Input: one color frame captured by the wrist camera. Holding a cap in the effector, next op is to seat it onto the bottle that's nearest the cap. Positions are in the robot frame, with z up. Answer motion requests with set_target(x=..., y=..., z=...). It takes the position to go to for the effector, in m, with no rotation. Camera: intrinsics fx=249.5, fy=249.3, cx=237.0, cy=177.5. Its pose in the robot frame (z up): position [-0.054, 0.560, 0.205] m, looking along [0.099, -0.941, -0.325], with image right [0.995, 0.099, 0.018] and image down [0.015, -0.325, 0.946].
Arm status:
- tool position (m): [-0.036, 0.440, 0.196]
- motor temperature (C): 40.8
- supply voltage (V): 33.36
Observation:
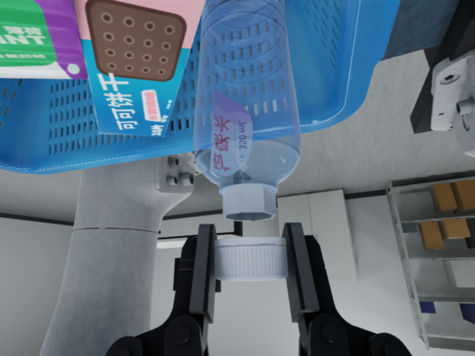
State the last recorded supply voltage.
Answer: 33.36 V
